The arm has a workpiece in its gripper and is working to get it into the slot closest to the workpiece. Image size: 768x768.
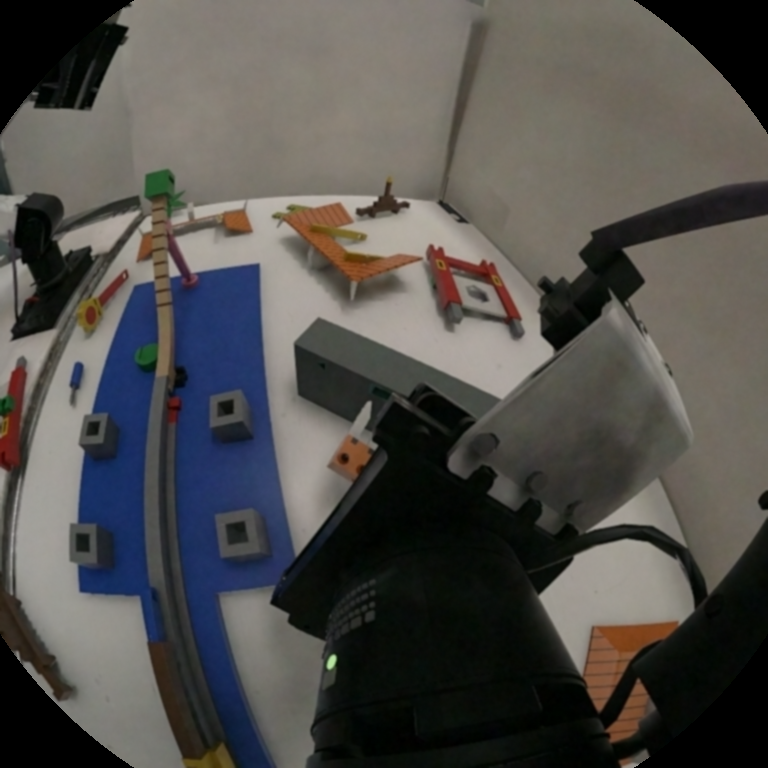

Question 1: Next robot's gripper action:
Tilt the workpiece's tail end 5° to the near side, pivoting on its leading end. Roll it 16° counterclockwise, as seen from its tail end. Then push it straight in.

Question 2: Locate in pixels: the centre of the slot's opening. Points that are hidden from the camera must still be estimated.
[387, 396]

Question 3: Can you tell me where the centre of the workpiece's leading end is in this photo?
[380, 409]

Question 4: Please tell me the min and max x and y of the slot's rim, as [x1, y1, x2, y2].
[371, 385, 405, 408]

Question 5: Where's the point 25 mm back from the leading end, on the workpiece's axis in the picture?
[363, 439]

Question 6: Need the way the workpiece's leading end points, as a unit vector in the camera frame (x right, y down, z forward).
[0.43, -0.72, 0.54]

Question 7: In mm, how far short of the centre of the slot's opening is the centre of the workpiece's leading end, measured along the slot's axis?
12 mm

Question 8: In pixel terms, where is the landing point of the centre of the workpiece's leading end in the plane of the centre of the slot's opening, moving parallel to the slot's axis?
[387, 397]

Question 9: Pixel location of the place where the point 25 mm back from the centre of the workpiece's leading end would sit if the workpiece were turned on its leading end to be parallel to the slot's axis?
[363, 438]
